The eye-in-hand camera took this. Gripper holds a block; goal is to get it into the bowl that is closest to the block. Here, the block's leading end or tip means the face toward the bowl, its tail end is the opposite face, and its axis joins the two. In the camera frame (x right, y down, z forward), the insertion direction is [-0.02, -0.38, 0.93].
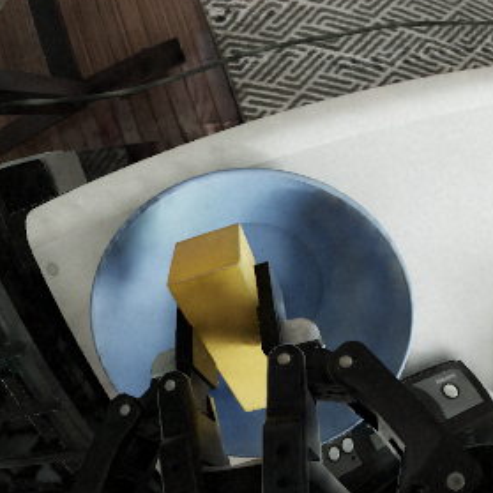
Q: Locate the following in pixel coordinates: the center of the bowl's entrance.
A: (252, 342)
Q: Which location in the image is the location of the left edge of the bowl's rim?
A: (95, 332)
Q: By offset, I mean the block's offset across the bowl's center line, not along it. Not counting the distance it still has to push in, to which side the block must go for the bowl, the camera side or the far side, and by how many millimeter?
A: To the far side, 25.3 mm.
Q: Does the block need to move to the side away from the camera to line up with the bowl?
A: Yes
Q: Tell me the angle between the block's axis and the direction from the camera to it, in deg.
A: 41 degrees
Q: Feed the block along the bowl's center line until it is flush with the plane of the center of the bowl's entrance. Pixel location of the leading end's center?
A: (242, 295)
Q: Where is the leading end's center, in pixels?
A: (241, 306)
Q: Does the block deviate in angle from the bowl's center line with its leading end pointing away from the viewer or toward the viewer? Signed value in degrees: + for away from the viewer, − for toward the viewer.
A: -16
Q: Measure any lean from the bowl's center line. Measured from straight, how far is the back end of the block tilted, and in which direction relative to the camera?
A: 16°, away from the camera
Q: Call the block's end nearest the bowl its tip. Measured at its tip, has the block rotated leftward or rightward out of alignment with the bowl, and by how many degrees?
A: Leftward, 4°
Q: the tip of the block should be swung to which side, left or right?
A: right
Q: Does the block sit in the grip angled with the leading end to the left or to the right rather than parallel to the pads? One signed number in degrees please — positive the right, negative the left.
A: -1
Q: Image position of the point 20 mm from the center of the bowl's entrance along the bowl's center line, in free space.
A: (251, 364)
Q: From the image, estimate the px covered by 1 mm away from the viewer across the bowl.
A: 1.7
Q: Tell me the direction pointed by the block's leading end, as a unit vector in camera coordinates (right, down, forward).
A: [-0.07, -0.62, 0.78]
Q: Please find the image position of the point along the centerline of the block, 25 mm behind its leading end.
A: (242, 348)
